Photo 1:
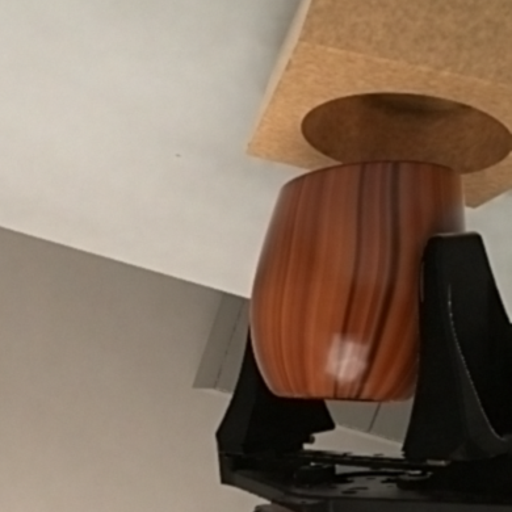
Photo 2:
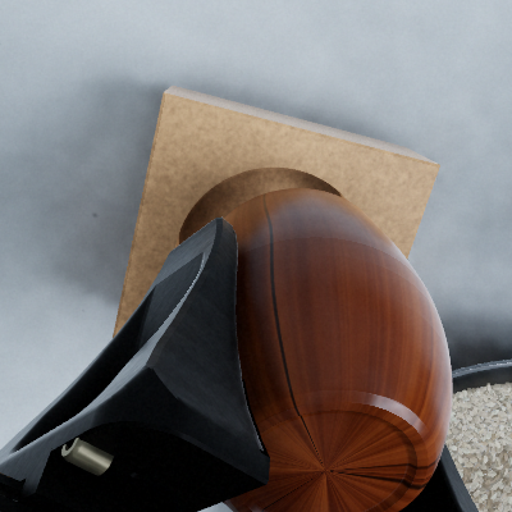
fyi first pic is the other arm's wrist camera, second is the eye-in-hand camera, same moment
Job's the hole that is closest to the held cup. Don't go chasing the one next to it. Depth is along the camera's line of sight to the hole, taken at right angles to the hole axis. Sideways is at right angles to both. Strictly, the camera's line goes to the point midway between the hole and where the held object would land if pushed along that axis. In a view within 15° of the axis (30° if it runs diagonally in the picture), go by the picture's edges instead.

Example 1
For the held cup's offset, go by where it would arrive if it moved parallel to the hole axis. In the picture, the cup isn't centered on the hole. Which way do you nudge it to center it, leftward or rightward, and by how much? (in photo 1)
Rightward, 5.7 mm
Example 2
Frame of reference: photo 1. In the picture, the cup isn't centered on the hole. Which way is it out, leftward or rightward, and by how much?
Leftward, 5.7 mm
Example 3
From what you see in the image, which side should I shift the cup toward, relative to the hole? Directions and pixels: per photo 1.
The right
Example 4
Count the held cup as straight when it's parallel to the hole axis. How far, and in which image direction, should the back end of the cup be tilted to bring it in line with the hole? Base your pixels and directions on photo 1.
13° to the left
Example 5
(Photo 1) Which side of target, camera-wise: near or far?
Near.
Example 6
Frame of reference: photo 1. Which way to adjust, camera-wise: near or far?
Far.
